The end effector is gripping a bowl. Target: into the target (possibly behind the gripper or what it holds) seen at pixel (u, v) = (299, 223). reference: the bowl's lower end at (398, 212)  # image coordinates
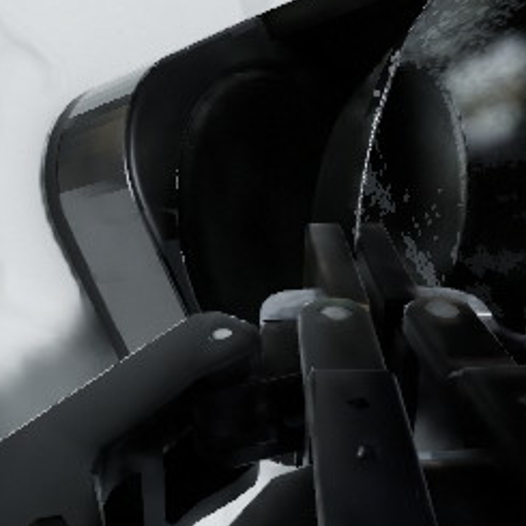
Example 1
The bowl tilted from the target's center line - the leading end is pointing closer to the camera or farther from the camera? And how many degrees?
2 deg farther

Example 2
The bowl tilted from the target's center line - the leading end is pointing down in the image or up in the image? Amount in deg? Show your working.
Leading end at (398, 212)
30 mm back along its center line: (499, 224)
If it were straight, that would be at (498, 193)
The difference has a component of 30.3 px down in the image
At about 3.85 px/mm, that's 30.3 / 3.85 = 7.9 mm
Its rear end leans asin(7.9 / 30) = 15° that way, so its leading end points up in the image
=> 15 deg up

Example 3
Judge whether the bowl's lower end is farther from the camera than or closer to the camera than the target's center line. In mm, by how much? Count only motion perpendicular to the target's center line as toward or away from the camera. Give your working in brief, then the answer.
Leading end at (398, 212), target at (299, 223)
Gap along the axis ≈ 51.1 mm
Pushed straight in, it lands at (264, 236)
Its miss has a component of 37.3 px closer to the camera
Scale that way ≈ 1.84 px/mm
Offset = 37.3 / 1.84 = 20.3 mm
=> 20.3 mm closer

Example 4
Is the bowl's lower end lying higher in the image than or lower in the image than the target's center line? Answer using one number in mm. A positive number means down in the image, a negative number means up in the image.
+1.9
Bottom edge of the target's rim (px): (331, 391)
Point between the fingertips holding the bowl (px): (340, 263)
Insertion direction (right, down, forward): [-0.72, 0.17, 0.67]
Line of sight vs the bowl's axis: 59 deg
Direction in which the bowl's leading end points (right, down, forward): [-0.73, -0.10, 0.68]
